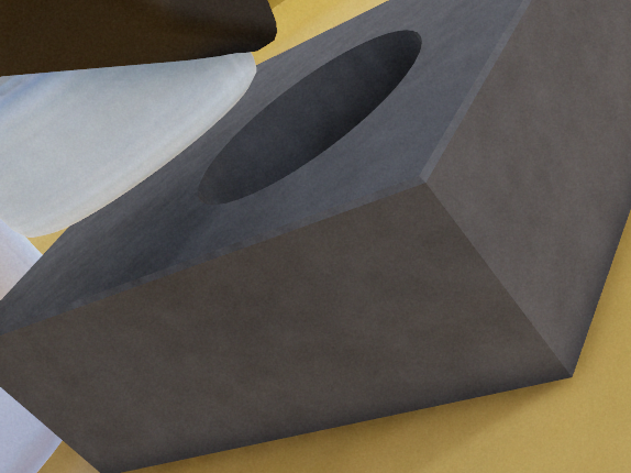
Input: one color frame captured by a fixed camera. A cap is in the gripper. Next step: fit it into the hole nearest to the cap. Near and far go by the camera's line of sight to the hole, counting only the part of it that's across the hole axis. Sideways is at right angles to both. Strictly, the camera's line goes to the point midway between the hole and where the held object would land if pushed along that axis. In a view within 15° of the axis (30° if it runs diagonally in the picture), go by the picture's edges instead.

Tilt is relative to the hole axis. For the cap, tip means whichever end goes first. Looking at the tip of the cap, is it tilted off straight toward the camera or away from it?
Toward
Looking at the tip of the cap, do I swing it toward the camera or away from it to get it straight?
Away
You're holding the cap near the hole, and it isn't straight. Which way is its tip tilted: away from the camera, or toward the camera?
toward
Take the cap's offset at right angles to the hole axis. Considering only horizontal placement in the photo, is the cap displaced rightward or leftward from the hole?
It's displaced leftward.
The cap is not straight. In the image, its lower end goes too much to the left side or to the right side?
left
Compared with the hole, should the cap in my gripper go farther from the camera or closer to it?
It should go farther from the camera.
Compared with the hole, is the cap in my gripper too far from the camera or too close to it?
It's too close to the camera.
